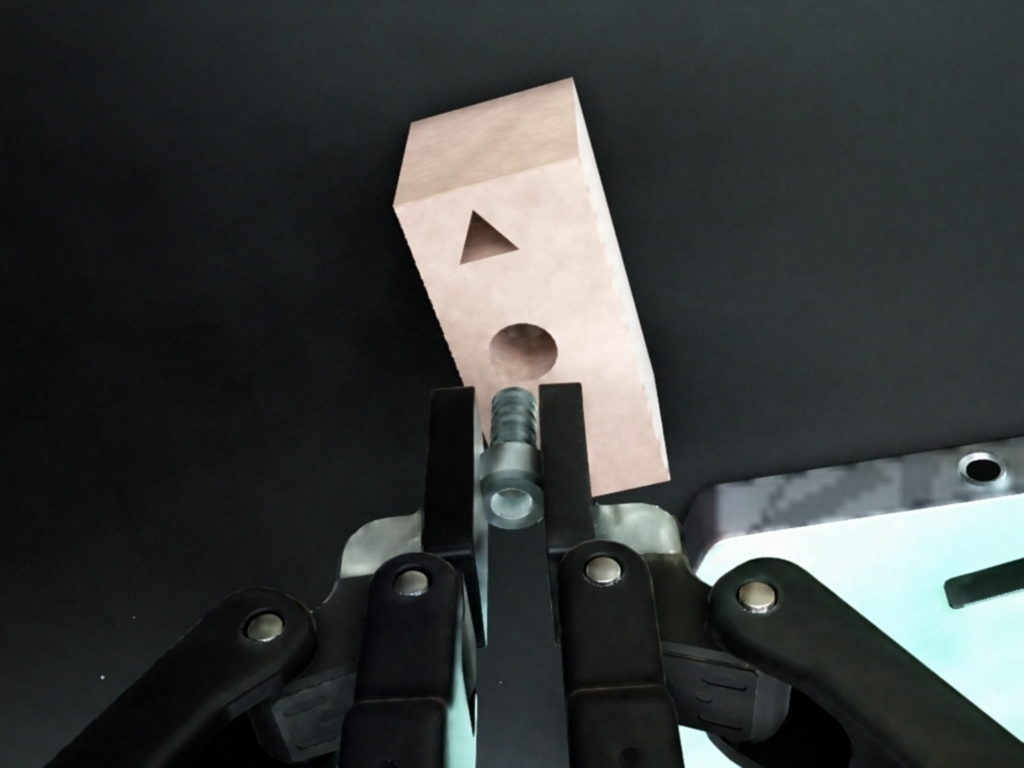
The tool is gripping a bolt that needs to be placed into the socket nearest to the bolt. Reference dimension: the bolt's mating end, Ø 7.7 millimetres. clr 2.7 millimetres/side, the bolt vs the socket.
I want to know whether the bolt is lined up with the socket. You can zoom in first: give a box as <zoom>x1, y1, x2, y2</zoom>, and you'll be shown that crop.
<zoom>400, 250, 730, 580</zoom>
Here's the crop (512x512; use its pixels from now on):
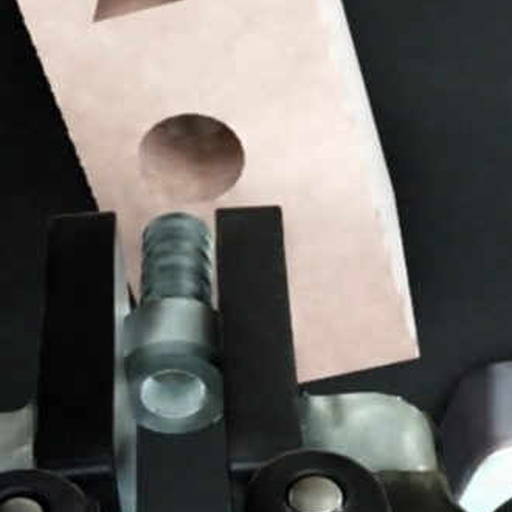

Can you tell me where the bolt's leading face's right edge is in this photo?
[212, 240]

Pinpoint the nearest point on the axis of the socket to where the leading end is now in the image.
[190, 258]

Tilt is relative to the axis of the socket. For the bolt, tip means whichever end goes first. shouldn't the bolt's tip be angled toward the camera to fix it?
no

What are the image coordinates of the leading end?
[177, 239]

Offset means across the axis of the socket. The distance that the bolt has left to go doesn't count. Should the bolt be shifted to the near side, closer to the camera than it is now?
No

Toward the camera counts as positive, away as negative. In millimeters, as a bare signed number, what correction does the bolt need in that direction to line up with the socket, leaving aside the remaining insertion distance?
-3

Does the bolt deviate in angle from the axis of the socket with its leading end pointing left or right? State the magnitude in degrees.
0°

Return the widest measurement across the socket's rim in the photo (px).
108 px

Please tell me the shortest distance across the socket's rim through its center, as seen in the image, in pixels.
89 px

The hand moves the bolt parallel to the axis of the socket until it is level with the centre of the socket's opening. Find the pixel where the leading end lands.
[178, 140]

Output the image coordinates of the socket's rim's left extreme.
[136, 158]

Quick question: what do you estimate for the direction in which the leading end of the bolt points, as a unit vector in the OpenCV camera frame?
[0.02, -0.61, 0.80]

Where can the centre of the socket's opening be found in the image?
[190, 159]

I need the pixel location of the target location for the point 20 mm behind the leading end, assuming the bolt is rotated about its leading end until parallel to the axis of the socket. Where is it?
[175, 356]

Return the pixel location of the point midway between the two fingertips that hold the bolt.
[168, 279]
